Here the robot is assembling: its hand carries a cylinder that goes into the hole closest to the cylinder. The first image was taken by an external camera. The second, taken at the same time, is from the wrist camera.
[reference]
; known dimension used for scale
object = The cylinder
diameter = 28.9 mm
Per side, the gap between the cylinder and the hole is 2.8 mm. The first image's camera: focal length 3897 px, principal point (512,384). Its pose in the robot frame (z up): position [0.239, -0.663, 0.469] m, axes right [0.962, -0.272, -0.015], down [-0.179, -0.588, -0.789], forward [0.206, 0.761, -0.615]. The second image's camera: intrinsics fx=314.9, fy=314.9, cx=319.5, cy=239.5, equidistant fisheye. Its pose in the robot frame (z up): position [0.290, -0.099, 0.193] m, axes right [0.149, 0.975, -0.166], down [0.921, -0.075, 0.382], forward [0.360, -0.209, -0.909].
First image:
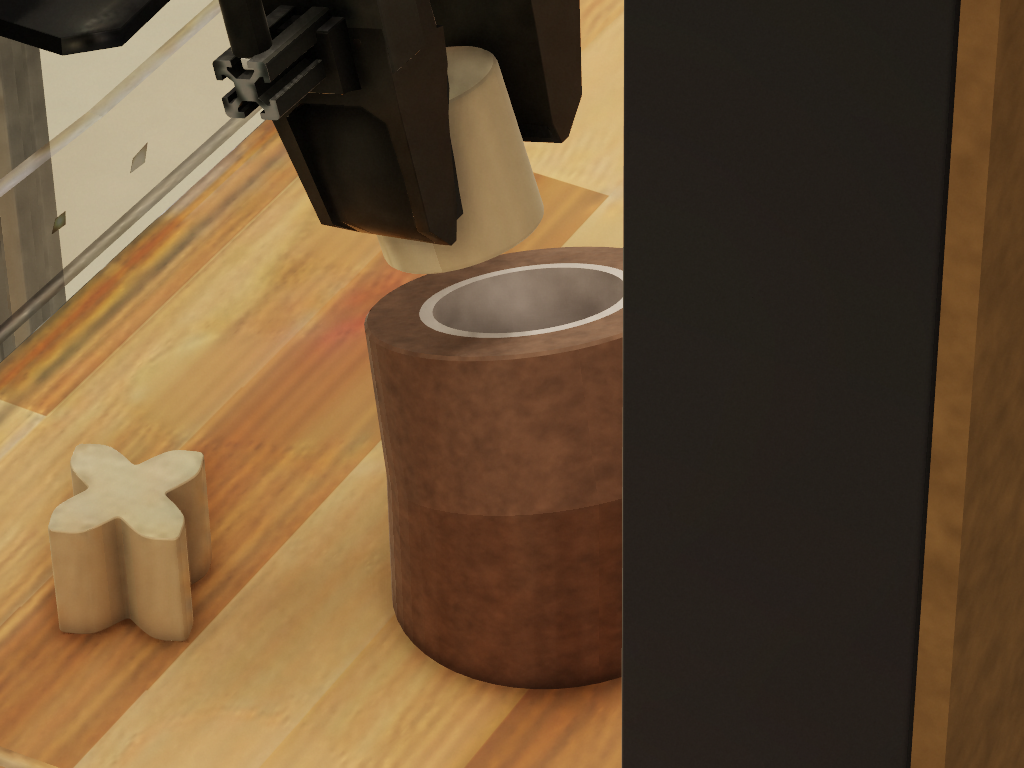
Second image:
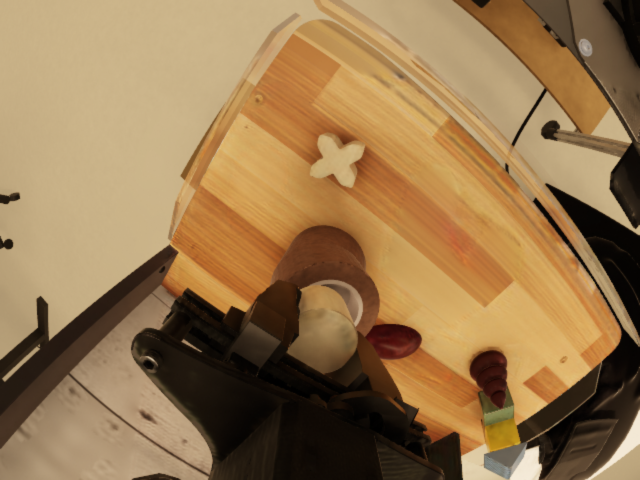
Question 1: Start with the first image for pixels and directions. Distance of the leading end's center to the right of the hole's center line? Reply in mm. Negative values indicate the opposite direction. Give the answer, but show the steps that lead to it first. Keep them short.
Leading end at (465,235), hole at (529,299)
Gap along the axis ≈ 16.0 mm
Pushed straight in, it lands at (477,322)
Its miss has a component of 54.6 px to the left
Scale that way ≈ 5.71 px/mm
Offset = 54.6 / 5.71 = 9.6 mm
Final answer: -9.6

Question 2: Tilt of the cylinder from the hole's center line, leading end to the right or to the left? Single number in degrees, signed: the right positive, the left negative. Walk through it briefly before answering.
Leading end at (465,235)
10 mm back along its center line: (448,184)
If it were straight, that would be at (457,180)
The difference has a component of 9.6 px to the left
At about 5.83 px/mm, that's 9.6 / 5.83 = 1.6 mm
Its back end leans asin(1.6 / 10) = 9° that way, so its leading end points to the right
Final answer: +9

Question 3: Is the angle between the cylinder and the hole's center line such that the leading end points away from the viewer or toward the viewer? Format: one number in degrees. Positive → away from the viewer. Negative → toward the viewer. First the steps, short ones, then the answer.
If it were straight, the cylinder would be seen about 73° from end-on
It's seen about 67° from end-on
Its back end leans 73 - 67 = 6° toward the viewer, so its leading end points away from the viewer
Final answer: +6

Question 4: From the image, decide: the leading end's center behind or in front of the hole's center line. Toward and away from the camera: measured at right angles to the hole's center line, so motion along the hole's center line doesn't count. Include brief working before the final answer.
The first image: leading end at (465,235), hole at (529,299)
The second image: leading end at (316,314), hole at (327,313)
Let g be the gap along the axis, d the offset away from the first image's camera, and s the offset to the right in the first image
s ≈ -9.6 mm
In the first image it looks 12.4 mm out along the axis: 0.95 g + 0.31 d = 12.4
In the second image it looks -5.0 mm across the axis (right is positive): 0.94 d - 0.35 s = -5.0
Solving: g = 16.0 mm, d = -8.9 mm
Final answer: in front

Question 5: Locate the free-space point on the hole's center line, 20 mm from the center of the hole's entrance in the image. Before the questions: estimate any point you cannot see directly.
(514,191)

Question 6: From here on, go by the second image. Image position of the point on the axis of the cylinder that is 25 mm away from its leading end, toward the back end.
(319,337)

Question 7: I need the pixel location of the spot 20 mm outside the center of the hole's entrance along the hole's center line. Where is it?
(335,334)

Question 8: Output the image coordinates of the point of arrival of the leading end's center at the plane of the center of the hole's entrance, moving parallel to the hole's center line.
(311,297)

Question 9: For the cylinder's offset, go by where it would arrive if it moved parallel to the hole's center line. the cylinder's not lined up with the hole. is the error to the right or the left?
to the left

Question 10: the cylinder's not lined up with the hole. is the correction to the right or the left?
to the right
